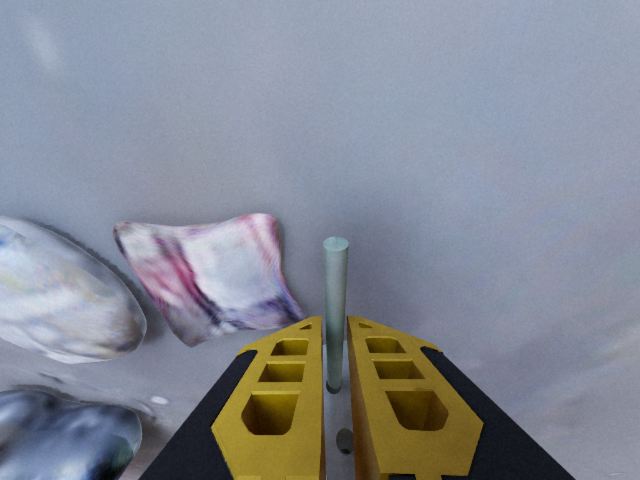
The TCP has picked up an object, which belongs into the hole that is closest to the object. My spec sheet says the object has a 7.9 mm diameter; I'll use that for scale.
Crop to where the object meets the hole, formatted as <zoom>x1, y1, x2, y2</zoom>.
<zoom>270, 320, 370, 420</zoom>
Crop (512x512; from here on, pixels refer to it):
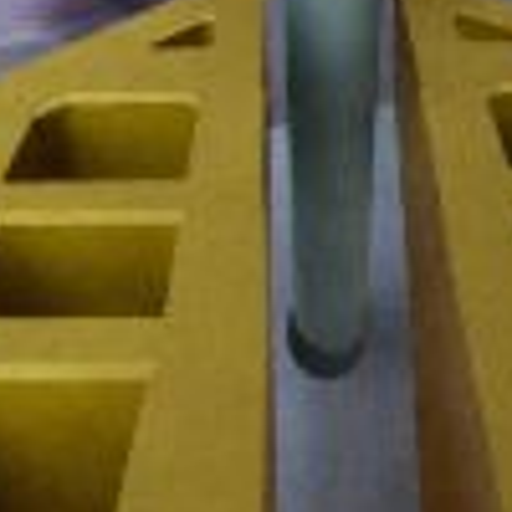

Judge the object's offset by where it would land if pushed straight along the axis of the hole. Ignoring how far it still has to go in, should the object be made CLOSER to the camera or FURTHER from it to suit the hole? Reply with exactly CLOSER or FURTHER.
FURTHER

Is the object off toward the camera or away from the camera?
toward the camera

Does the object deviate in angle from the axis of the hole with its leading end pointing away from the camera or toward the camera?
away

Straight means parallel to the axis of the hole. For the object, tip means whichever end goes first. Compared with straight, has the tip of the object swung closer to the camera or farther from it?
farther

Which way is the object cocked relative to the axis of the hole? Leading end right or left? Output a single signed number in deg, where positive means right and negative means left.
-1.1

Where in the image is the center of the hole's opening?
[326, 333]

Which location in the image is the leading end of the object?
[330, 311]

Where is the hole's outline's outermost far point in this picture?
[324, 288]

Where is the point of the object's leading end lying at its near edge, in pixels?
[331, 352]

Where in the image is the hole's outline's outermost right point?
[367, 332]

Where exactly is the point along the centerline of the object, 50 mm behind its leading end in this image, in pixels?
[332, 52]

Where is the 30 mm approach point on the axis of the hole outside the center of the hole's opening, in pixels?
[320, 185]

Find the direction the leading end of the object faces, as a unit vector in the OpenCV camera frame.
[0.04, 0.83, 0.56]

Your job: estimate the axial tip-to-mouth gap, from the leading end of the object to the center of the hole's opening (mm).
8.9 mm

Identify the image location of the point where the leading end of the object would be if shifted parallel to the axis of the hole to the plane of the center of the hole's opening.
[331, 350]
